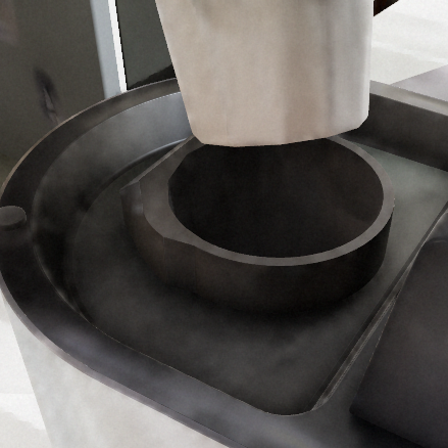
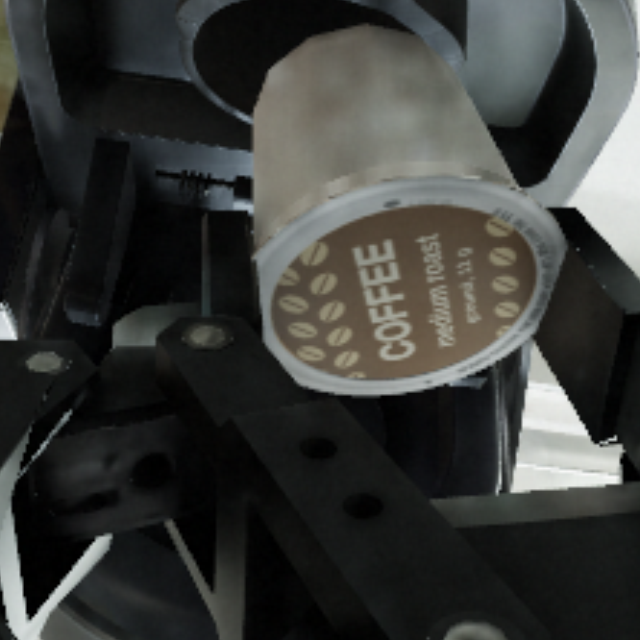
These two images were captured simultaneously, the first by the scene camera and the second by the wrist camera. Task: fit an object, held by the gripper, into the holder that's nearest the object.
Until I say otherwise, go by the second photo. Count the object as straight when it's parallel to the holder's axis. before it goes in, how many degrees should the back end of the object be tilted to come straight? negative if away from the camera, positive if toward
-16.4°

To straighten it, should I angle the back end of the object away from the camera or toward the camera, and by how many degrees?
Away from the camera, 16.4 degrees

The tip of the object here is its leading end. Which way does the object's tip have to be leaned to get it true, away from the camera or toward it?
Toward

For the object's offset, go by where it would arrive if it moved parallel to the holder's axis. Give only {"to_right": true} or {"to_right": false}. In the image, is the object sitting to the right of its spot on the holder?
{"to_right": true}

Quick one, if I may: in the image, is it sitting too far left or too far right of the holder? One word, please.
right

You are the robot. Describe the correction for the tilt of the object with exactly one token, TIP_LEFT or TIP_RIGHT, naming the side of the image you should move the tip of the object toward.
TIP_RIGHT

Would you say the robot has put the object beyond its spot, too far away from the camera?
No

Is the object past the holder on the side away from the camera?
No
